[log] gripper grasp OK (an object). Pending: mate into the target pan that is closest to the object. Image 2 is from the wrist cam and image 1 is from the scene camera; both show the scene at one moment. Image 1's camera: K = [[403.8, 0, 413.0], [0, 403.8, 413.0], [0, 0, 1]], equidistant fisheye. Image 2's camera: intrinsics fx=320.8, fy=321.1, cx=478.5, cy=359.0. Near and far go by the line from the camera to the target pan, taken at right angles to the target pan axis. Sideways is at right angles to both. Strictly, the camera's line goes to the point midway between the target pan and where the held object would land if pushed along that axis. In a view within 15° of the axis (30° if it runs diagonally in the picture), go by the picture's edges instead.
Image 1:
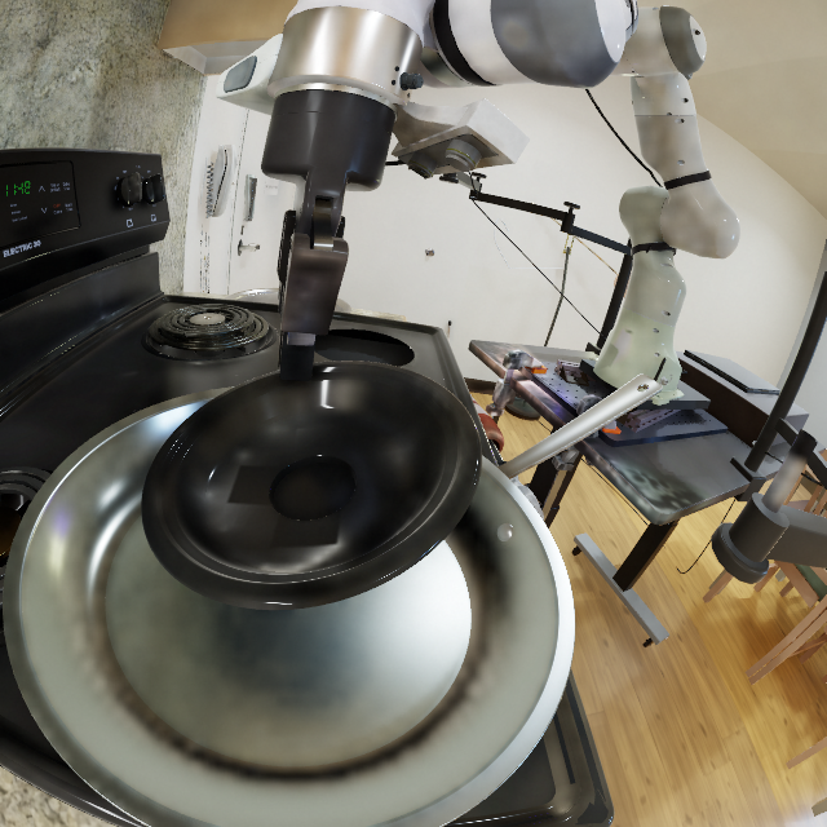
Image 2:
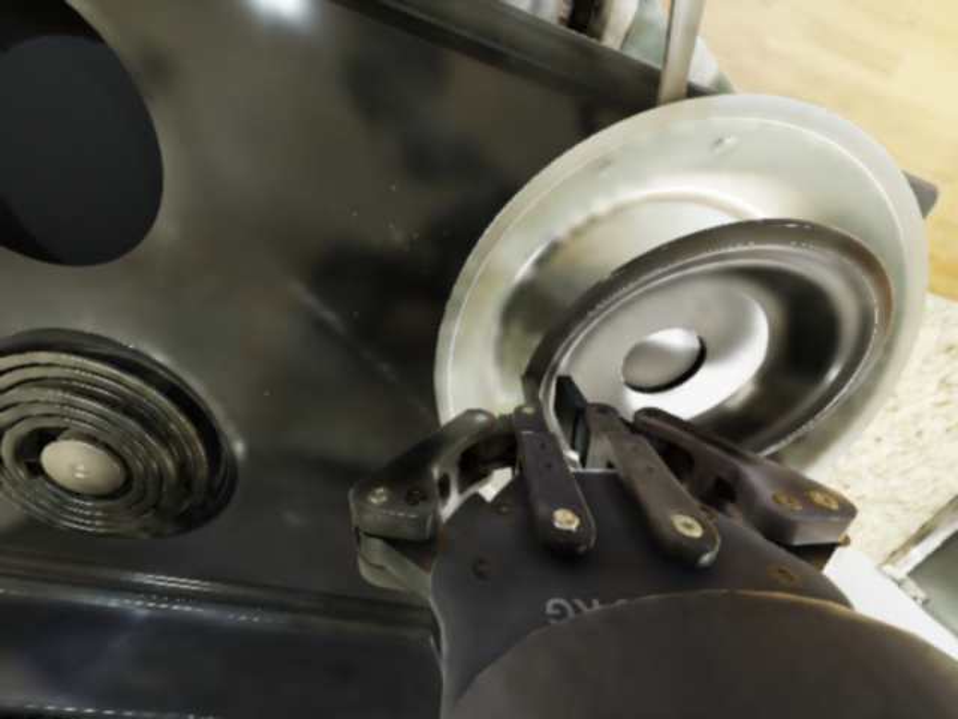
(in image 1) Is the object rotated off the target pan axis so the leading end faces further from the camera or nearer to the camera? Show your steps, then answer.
Leading end at (313, 491)
30 mm back along its center line: (301, 450)
If it were straight, that would be at (316, 448)
The difference has a component of 1.3 px nearer to the camera
At about 1.12 px/mm, that's 1.3 / 1.12 = 1.2 mm
Its back end leans asin(1.2 / 30) = 2° that way, so its leading end points further from the camera
So: further
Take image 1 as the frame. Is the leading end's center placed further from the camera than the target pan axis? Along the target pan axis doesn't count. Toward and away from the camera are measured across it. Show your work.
Image 1: leading end at (313, 491), target pan at (289, 527)
Image 2: leading end at (658, 358), target pan at (673, 375)
Let g be the gap along the axis, d the offset away from image 1's camera, and s the offset to the right in image 1
s ≈ 12.9 mm
In image 1 it looks 20.2 mm out along the axis: 0.69 g + 0.72 d - 0.03 s = 20.2
In image 2 it looks -12.6 mm out along the axis: 0.65 g - 0.69 d - 0.32 s = -12.6
Solving: g = 8.6 mm, d = 20.4 mm
So: yes
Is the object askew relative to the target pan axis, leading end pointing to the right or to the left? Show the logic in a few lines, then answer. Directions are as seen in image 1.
Leading end at (313, 491)
30 mm back along its center line: (301, 450)
If it were straight, that would be at (316, 448)
The difference has a component of 14.4 px to the left
At about 1.92 px/mm, that's 14.4 / 1.92 = 7.5 mm
Its back end leans asin(7.5 / 30) = 14° that way, so its leading end points to the right
So: right
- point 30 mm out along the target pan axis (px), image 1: (289, 485)
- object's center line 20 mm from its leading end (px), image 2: (675, 379)
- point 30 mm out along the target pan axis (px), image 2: (703, 396)
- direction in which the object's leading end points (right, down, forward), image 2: [-0.04, -0.59, 0.80]
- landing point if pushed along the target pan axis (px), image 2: (651, 354)
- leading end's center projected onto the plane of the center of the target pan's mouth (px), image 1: (313, 502)
